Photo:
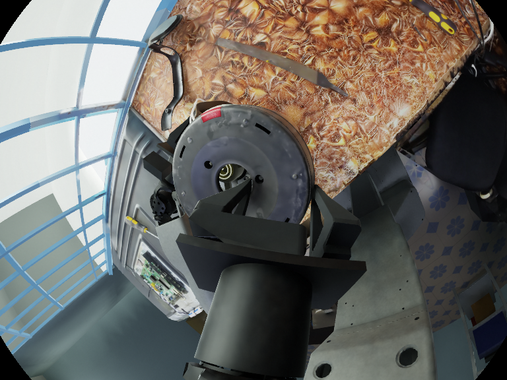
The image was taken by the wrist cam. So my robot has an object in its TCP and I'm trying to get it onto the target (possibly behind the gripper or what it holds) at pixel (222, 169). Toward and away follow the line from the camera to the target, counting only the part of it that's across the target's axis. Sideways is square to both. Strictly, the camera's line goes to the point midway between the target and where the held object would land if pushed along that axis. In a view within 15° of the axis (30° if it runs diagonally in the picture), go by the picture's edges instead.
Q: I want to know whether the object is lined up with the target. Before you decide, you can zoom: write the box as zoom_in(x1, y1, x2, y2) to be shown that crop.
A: zoom_in(170, 70, 370, 270)
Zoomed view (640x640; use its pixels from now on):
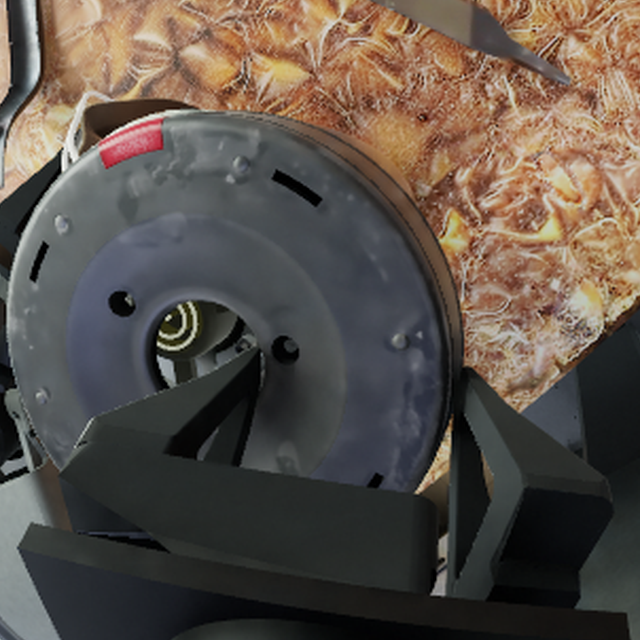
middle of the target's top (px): (167, 317)
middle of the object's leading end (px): (231, 342)
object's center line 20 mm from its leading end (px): (206, 360)
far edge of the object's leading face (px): (88, 432)
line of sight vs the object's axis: 28°
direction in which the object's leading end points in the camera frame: [0.33, -0.34, 0.88]
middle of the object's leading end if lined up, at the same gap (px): (152, 325)
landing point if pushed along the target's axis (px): (243, 333)

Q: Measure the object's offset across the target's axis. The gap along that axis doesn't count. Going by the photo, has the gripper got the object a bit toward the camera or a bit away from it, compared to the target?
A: A bit toward the camera, 24 mm.

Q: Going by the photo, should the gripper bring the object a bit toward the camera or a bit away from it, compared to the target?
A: A bit away from the camera, 24 mm.

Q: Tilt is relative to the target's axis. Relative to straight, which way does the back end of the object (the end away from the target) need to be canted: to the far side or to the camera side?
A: Far side

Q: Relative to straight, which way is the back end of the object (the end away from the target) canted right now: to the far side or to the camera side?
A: Camera side
